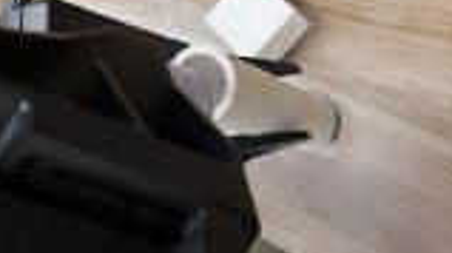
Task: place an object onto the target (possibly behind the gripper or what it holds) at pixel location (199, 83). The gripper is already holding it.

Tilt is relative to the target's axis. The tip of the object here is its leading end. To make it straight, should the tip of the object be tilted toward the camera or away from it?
The tip should be tilted 26° away from the camera.
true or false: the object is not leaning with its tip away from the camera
true
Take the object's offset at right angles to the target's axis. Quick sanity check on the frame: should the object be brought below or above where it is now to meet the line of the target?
Above
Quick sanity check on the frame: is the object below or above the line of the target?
Below
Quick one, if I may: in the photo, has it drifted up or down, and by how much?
Down, 12.9 mm
